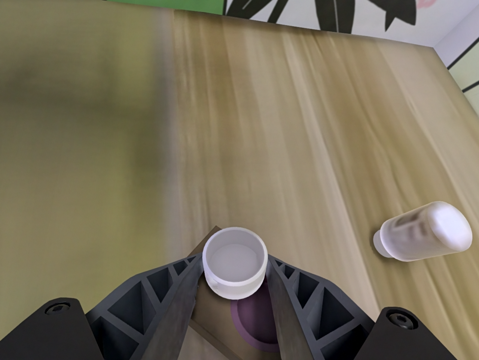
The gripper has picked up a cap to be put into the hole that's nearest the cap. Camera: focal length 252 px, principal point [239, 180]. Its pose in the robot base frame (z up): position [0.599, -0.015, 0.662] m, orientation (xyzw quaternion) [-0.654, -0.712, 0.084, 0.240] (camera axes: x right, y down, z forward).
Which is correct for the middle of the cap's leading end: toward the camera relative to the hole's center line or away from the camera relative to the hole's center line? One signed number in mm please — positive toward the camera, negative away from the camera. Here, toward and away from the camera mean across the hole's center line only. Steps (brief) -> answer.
Leading end at [234, 269], hole at [269, 306]
Gap along the axis ≈ 12.1 mm
Pushed straight in, it lands at [233, 280]
Its miss has a component of 12.8 px away from the camera
Scale that way ≈ 2.1 px/mm
Offset = 12.8 / 2.1 = 6.1 mm
=> -6.1
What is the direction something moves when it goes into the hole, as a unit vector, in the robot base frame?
[0.31, 0.15, -0.94]
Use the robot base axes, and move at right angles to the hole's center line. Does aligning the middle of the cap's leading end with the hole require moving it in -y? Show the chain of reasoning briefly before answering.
Move right ≈ 19.4 mm, along [0.28, 0.93, 0.25]
Move away from the camera ≈ -6.1 mm, along [-0.91, 0.34, -0.25]
y: 19.4 × 0.93 + -6.1 × 0.34 = 16.0 mm
=> No
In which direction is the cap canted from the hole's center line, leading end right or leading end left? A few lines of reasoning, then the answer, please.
Leading end at [234, 269]
10 mm back along its center line: [235, 258]
If it were straight, that would be at [236, 258]
The difference has a component of 1.3 px left
At about 2.32 px/mm, that's 1.3 / 2.32 = 0.6 mm
Its back end leans asin(0.6 / 10) = 3° that way, so its leading end points right
=> Right
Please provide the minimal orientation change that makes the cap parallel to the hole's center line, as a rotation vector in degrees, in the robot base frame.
[-3, 1, -1]
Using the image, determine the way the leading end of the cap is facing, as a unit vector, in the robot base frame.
[0.33, 0.21, -0.92]
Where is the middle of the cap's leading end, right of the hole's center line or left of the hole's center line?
Left
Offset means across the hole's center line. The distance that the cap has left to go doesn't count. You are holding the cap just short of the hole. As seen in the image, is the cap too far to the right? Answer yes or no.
No
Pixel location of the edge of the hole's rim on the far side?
[275, 276]
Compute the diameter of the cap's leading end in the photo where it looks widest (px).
60
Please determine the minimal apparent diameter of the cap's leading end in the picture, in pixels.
57
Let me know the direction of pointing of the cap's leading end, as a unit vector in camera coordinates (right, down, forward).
[-0.02, 0.72, 0.70]
